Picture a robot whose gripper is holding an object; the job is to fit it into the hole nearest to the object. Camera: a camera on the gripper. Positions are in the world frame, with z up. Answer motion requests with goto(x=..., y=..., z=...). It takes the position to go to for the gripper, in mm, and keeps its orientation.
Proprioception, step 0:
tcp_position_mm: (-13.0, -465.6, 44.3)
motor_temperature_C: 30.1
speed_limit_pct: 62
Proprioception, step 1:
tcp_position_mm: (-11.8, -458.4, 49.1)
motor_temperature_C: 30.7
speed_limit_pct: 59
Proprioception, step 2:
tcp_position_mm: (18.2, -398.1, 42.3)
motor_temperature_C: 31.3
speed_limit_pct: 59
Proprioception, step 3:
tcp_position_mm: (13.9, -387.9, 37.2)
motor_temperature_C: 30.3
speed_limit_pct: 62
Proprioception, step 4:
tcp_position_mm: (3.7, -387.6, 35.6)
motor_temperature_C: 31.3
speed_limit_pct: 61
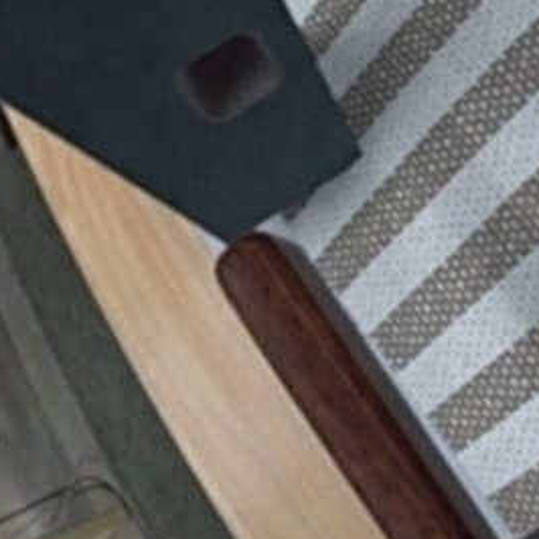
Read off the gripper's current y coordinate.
-387.6 mm

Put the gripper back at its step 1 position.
goto(x=-11.8, y=-458.4, z=49.1)

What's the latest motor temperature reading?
31.3 C
